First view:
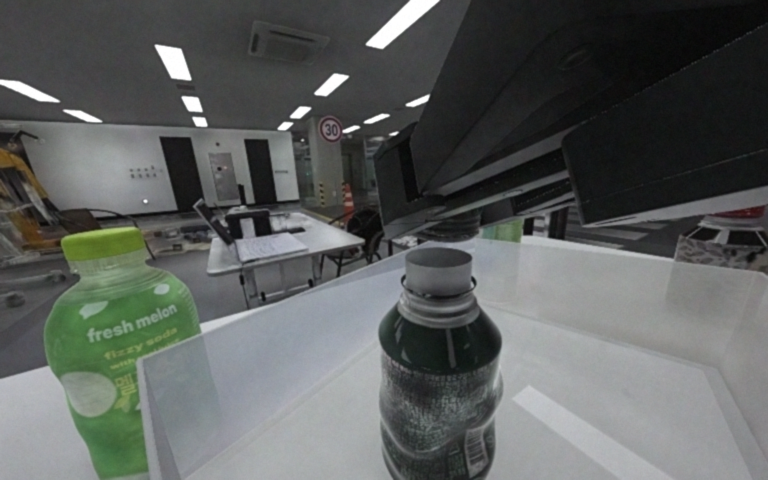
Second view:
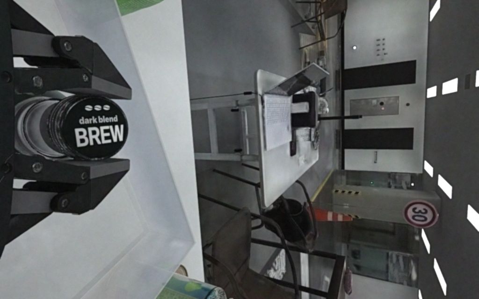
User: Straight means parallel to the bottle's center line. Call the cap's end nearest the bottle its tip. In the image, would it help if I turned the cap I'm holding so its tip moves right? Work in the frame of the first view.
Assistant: Yes
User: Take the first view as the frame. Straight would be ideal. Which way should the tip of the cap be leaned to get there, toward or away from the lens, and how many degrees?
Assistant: Toward the lens, 4°
